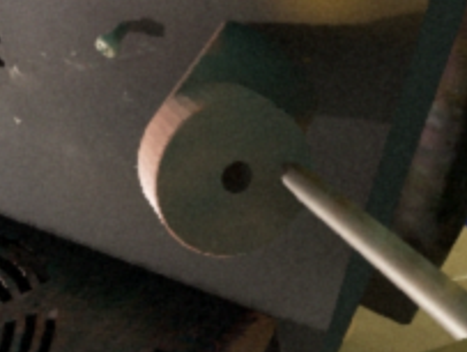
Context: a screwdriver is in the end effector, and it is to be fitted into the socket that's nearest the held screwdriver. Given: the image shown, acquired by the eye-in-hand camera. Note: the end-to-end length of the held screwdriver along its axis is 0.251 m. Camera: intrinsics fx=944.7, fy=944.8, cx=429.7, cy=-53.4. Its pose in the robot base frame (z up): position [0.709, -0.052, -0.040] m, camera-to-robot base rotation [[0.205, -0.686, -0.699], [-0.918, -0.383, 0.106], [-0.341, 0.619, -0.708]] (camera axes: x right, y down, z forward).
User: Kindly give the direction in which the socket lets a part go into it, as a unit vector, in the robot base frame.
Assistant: [-0.70, 0.51, -0.50]
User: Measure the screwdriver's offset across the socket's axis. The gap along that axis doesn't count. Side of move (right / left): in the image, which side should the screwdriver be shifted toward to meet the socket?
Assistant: Left
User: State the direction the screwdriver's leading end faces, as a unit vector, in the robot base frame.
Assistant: [-0.68, 0.52, -0.51]
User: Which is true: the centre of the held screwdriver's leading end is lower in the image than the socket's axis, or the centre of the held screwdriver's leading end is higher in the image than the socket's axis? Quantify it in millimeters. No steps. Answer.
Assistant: higher, 1.6 mm
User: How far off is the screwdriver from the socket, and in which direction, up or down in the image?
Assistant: 1.6 mm up
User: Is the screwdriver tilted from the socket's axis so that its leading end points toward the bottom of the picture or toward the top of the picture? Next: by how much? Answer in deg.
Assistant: up, 1°
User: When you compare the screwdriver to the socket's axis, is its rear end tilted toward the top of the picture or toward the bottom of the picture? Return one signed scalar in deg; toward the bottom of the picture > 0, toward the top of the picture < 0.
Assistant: 1
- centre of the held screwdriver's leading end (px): (283, 166)
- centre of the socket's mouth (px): (236, 177)
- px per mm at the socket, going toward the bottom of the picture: 5.3
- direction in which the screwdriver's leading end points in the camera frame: [-0.44, -0.05, 0.89]
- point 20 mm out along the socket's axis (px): (267, 206)
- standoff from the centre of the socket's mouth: 2.0 mm
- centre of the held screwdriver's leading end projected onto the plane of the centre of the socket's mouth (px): (280, 163)
